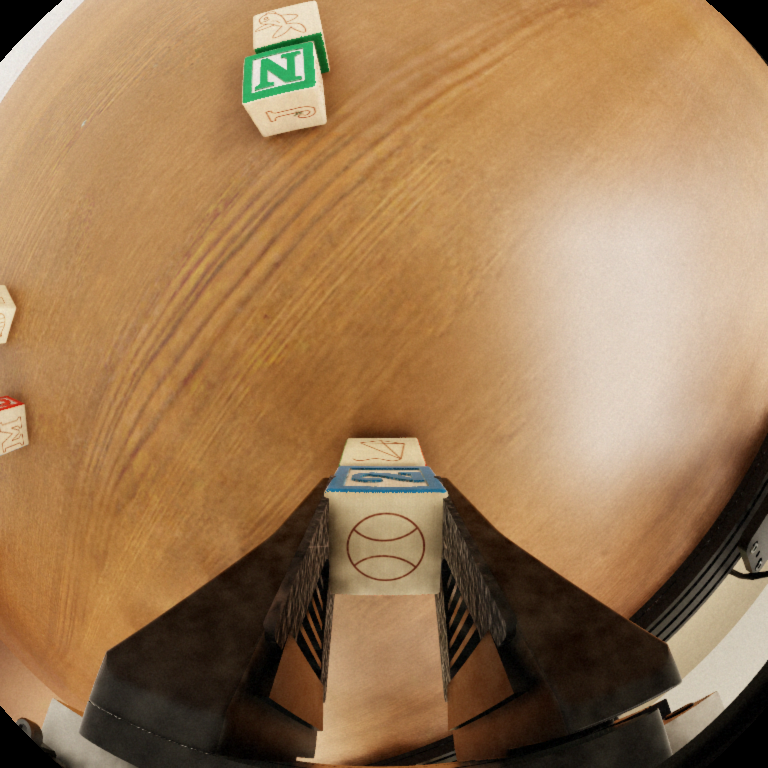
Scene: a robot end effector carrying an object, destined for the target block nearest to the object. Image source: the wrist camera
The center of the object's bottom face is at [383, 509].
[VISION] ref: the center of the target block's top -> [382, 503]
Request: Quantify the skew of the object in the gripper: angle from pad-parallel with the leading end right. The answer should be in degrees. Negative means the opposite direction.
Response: 0
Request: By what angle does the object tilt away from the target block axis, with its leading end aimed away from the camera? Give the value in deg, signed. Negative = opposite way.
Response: 10
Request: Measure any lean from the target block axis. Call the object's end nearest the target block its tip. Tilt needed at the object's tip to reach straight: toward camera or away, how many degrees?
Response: Toward, 10°
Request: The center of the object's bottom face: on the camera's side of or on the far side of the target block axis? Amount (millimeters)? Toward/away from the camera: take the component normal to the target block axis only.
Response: 2 mm to the camera's side
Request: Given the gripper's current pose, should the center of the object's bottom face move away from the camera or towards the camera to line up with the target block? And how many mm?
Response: 2 mm away
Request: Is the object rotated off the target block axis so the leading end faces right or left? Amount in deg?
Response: 1° left
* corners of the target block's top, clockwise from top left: [337, 464], [427, 463], [423, 537], [342, 537]
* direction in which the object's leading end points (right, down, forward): [-0.02, 0.03, 1.00]
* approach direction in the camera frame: [-0.01, -0.15, 0.99]
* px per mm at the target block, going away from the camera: 2.5
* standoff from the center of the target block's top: 7 mm
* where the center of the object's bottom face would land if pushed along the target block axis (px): [383, 499]
